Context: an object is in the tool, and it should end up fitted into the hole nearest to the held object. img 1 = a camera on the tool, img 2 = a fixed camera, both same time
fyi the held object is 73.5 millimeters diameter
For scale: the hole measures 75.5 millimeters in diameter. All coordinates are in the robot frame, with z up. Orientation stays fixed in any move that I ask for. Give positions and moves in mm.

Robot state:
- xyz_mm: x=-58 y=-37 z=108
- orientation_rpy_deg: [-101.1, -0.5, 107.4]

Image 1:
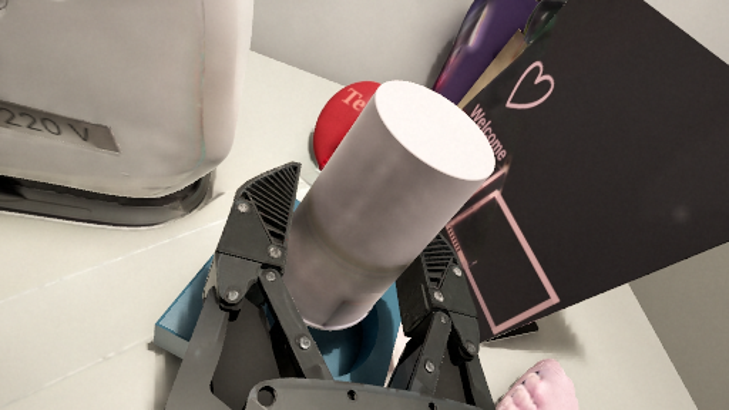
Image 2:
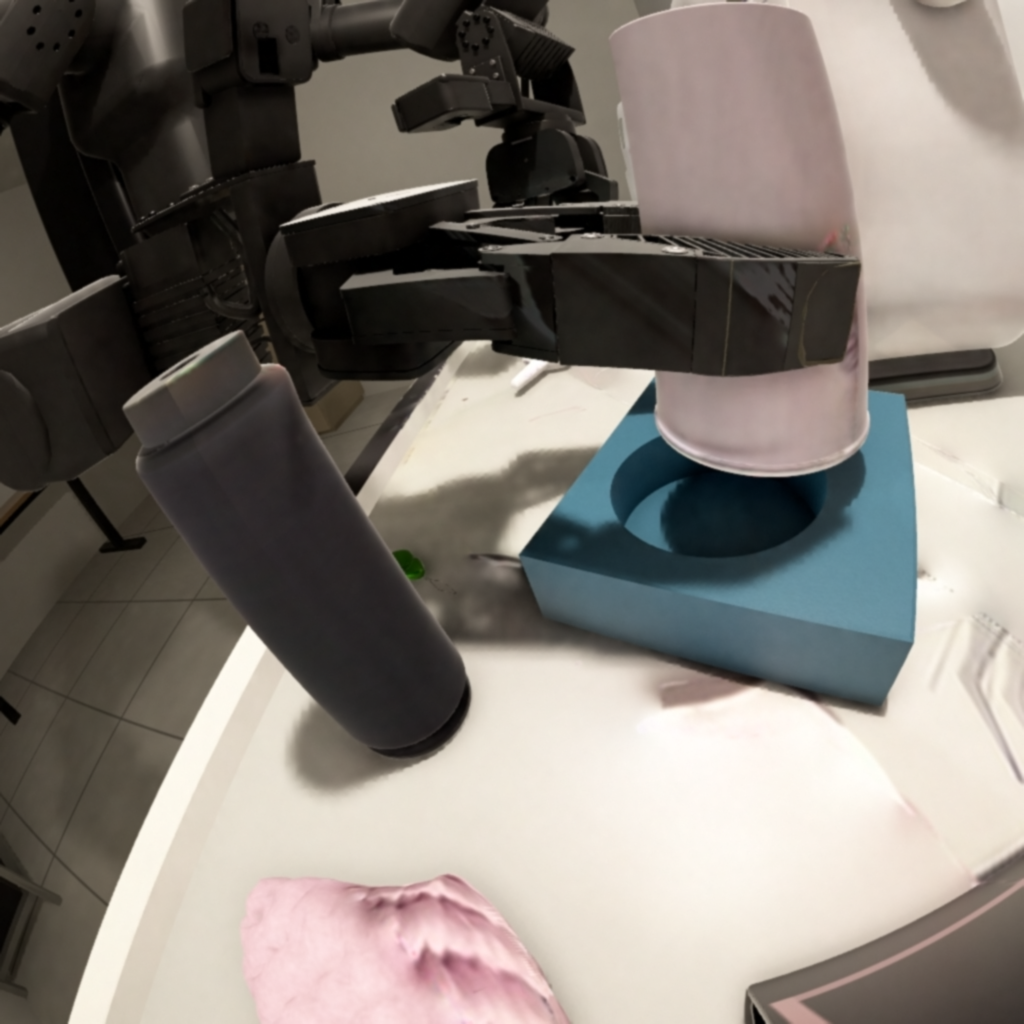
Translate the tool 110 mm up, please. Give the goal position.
x=-58 y=-37 z=218

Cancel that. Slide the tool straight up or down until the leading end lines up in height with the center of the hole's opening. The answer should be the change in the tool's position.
x=0 y=0 z=-19
